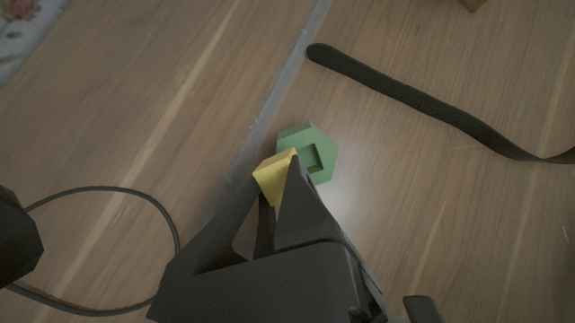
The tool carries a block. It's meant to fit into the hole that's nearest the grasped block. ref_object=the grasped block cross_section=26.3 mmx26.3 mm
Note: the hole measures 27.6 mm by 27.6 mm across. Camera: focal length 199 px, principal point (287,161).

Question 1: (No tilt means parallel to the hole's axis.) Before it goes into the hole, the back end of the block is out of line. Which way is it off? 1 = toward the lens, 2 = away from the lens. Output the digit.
1

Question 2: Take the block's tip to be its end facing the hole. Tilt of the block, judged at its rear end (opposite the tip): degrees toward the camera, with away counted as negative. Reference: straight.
5°

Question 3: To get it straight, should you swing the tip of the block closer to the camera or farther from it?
closer

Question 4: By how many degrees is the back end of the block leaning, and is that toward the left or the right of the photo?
9°, toward the left.

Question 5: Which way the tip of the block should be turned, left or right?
It should be turned to the left.

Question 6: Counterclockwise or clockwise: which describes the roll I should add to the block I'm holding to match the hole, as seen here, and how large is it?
Clockwise, 6°.

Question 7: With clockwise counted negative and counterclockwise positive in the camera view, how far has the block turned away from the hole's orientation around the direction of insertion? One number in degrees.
+6°

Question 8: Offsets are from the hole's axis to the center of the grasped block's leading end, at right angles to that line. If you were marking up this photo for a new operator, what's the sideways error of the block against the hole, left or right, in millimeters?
Left, 15.7 mm

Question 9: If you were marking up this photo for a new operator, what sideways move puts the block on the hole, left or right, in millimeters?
Right, 15.7 mm

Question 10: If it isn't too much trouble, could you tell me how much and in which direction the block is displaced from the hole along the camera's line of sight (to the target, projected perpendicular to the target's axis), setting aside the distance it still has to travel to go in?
8.6 mm toward the camera
